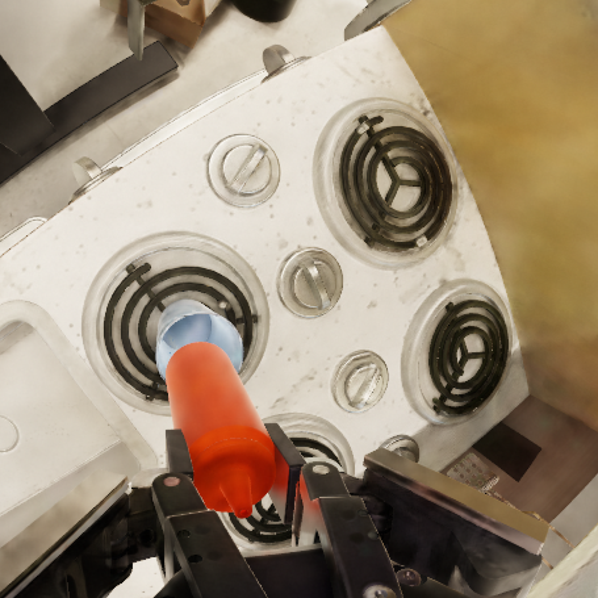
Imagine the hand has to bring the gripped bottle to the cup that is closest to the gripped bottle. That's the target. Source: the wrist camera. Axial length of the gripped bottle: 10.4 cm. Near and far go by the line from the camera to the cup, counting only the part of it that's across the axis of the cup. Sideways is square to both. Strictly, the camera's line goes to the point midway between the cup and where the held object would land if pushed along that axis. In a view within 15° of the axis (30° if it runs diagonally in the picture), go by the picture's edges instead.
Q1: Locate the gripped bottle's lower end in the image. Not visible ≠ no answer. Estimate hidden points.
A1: (198, 372)
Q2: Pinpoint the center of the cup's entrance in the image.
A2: (200, 355)
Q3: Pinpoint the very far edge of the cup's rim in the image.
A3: (218, 390)
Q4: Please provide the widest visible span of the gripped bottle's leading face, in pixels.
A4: 67 px
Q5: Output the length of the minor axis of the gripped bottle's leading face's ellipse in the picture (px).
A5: 60 px
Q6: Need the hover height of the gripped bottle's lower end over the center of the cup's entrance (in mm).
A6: 21.5 mm
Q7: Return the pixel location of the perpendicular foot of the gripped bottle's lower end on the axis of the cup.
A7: (207, 367)
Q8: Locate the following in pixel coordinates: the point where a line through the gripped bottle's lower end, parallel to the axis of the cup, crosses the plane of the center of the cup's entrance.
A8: (192, 359)
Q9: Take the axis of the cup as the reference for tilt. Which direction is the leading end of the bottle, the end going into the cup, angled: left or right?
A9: right
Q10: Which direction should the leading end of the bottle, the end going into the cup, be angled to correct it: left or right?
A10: left
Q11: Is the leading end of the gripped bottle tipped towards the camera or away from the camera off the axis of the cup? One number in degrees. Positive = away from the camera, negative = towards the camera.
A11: -4
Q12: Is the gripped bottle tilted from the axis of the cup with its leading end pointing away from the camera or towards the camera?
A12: towards
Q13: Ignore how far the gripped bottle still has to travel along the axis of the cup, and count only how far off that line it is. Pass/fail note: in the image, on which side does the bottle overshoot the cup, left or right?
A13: Left
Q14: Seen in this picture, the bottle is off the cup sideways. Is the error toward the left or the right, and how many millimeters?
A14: Toward the left, 4.9 mm
